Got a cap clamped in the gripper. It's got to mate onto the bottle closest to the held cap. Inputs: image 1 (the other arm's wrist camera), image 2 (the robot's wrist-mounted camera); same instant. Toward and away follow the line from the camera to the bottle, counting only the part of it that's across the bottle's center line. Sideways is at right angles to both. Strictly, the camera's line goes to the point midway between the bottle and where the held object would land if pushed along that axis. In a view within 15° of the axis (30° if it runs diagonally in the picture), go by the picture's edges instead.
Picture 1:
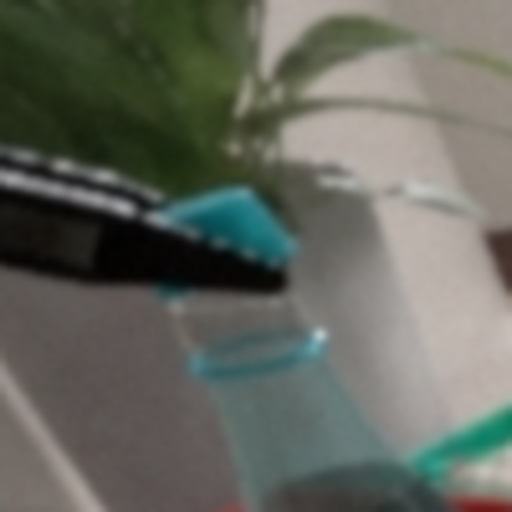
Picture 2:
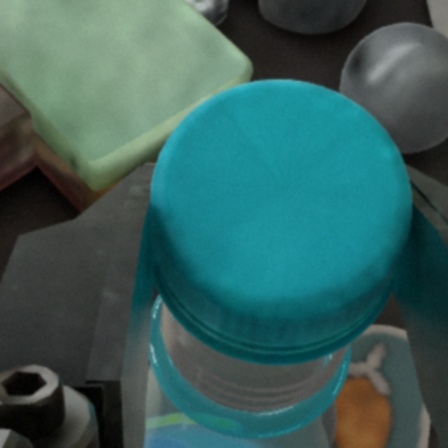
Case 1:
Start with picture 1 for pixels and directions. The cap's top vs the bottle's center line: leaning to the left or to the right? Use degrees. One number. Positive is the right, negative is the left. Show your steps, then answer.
Leading end at (231, 272)
10 mm back along its center line: (202, 237)
If it were straight, that would be at (211, 235)
The difference has a component of 9.7 px to the left
At about 5.02 px/mm, that's 9.7 / 5.02 = 1.9 mm
Its top leans asin(1.9 / 10) = 11° that way, so its leading end points to the right
Final answer: -11
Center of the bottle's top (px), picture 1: (229, 297)
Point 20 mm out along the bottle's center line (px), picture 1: (189, 222)
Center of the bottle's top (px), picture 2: (264, 285)
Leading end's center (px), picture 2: (273, 242)
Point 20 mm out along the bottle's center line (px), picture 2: (289, 199)
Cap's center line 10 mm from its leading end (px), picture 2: (278, 213)
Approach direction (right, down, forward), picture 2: [-0.11, 0.58, 0.81]
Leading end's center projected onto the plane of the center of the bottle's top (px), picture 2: (266, 266)
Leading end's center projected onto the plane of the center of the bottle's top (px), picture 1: (242, 295)
